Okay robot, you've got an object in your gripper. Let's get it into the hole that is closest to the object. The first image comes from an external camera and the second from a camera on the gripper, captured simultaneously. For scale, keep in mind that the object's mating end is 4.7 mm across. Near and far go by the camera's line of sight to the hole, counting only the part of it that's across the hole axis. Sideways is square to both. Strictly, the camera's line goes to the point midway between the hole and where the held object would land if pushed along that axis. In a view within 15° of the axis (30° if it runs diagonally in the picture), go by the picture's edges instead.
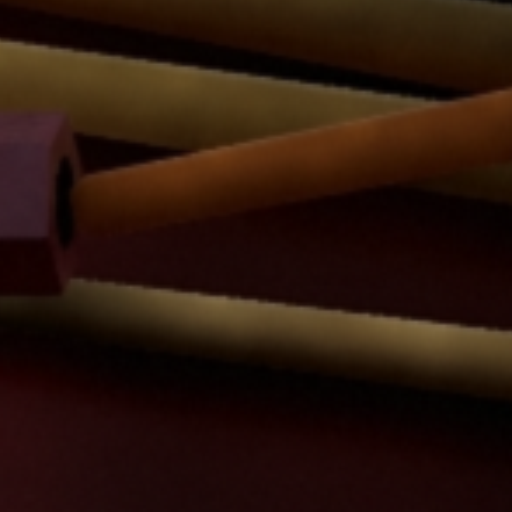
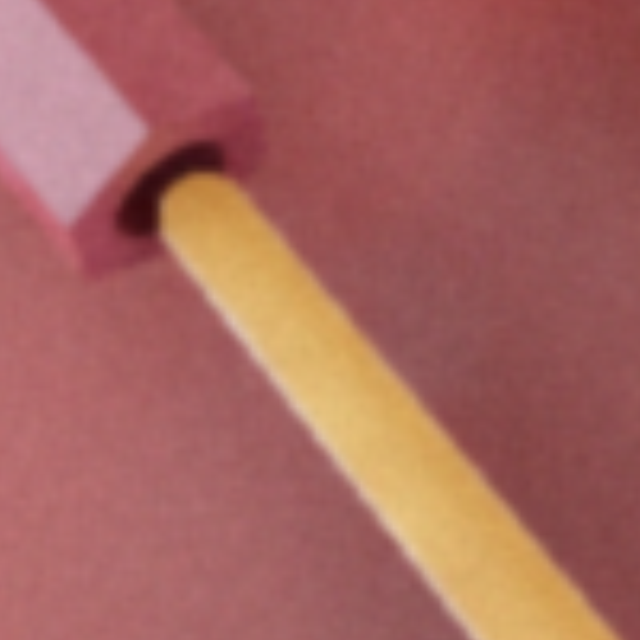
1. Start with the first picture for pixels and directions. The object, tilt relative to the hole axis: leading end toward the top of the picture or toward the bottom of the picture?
down

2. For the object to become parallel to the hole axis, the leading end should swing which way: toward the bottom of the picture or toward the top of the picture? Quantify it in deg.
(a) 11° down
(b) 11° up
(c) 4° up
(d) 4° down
b

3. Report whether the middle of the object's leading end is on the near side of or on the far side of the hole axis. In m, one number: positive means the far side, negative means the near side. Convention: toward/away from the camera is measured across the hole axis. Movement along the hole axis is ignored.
0.0004

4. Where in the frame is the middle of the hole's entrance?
(65, 202)

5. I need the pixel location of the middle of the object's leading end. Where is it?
(76, 209)

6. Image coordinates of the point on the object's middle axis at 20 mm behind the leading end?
(364, 153)

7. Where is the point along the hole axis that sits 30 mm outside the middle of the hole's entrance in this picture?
(510, 201)

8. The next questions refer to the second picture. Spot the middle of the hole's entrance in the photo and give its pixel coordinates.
(170, 189)

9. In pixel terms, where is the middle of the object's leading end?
(187, 196)

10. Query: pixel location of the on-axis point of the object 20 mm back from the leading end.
(419, 484)

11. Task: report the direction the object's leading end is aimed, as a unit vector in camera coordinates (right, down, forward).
[-0.45, -0.60, 0.66]

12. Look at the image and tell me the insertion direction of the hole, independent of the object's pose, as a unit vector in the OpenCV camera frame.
[-0.54, -0.66, 0.52]

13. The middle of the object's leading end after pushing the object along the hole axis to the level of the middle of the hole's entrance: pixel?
(179, 187)

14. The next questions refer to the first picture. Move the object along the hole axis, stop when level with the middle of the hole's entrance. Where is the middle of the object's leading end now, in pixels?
(66, 209)
